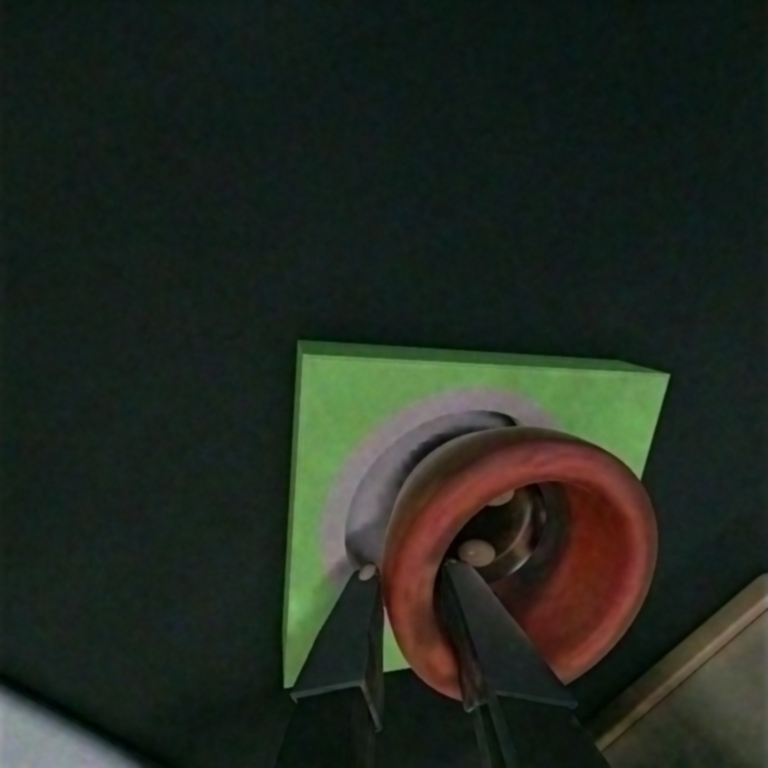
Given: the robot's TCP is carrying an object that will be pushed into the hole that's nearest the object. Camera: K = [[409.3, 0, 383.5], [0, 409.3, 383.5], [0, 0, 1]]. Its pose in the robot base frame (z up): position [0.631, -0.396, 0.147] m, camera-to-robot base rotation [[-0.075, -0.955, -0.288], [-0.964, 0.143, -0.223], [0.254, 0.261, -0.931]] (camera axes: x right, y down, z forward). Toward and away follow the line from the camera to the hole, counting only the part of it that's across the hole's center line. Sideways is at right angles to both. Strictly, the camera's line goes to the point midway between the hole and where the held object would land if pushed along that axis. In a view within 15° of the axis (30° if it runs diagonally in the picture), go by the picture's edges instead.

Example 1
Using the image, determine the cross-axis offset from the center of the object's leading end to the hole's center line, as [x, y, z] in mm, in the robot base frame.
[-2.9, 4.1, 0.0]
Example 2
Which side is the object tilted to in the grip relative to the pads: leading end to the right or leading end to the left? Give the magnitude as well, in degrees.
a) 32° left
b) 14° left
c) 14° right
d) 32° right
b
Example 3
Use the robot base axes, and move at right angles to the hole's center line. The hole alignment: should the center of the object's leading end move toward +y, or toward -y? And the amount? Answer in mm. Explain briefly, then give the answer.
Move to the right ≈ -5.0 mm, along [0.52, -0.85, 0.00]
Move away from the viewer ≈ 0.4 mm, along [-0.85, -0.52, 0.00]
y: -5.0 × -0.85 + 0.4 × -0.52 = 4.0 mm
Answer: 4.0 mm +y
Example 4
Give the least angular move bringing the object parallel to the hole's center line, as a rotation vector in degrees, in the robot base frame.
[1, -3, 0]
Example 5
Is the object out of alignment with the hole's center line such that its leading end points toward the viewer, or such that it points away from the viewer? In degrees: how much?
3° away
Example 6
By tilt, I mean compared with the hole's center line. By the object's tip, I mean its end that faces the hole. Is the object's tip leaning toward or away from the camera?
It's leaning away from the camera.
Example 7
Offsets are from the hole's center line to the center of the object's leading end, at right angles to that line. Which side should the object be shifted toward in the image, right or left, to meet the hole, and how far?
Left, 5.0 mm
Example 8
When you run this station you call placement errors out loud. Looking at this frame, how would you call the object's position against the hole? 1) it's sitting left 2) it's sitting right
2
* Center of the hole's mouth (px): (460, 520)
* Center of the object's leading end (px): (475, 514)
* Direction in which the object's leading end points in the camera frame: [-0.24, -0.21, 0.95]
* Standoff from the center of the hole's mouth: 2.5 mm
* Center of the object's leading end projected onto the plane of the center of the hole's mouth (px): (472, 509)
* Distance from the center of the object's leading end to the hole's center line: 5.0 mm
